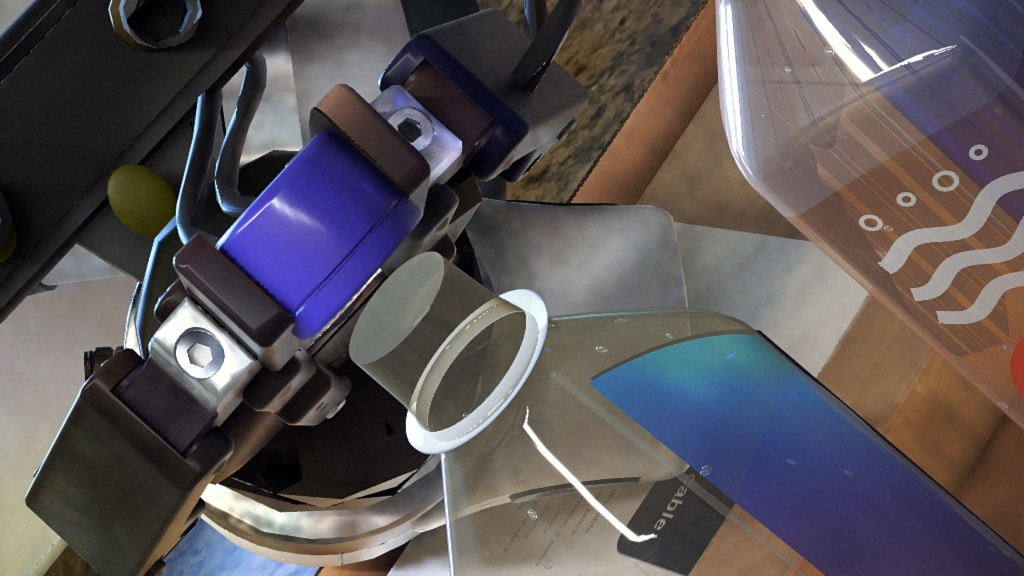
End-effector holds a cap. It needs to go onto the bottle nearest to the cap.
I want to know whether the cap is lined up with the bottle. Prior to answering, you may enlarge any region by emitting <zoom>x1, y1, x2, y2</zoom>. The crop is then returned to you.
<zoom>220, 140, 520, 440</zoom>
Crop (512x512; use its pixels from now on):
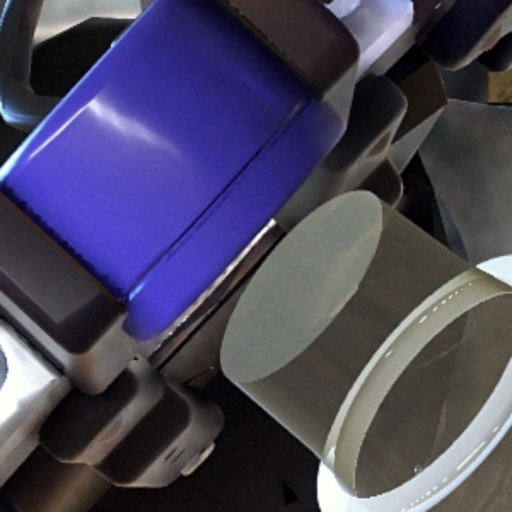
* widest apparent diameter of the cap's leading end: 305 px
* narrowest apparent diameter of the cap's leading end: 16 px
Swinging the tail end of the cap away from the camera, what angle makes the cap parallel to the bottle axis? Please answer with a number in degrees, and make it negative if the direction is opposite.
-19
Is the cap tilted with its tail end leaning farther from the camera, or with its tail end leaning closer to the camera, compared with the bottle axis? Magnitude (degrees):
farther, 19°
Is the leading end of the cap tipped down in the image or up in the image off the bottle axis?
down
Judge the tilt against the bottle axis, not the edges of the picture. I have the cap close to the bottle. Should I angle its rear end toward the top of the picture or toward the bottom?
Bottom
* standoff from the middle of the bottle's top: 7.7 mm
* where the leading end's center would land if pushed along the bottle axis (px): [303, 280]
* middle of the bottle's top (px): [300, 285]
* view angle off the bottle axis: 67°
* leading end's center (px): [247, 235]
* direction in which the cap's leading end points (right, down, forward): [0.73, 0.68, 0.10]
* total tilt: 19°
